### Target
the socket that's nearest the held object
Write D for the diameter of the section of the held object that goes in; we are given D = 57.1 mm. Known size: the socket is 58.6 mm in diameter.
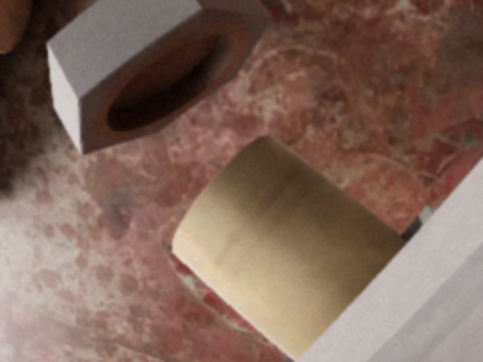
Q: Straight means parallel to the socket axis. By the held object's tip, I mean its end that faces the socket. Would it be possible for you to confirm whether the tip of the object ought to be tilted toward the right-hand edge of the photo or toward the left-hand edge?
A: It ought to be tilted toward the right-hand edge.
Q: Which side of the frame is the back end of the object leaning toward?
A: Right
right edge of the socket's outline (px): (237, 44)
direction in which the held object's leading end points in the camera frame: [-0.77, -0.64, -0.05]
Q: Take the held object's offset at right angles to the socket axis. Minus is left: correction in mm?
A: 7.2 mm
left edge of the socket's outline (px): (110, 129)
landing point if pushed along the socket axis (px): (157, 95)
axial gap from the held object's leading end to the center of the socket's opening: 45.7 mm
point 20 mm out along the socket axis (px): (200, 126)
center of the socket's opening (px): (173, 85)
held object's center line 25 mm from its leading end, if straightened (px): (259, 249)
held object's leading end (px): (221, 193)
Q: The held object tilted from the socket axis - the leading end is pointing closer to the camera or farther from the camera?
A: farther
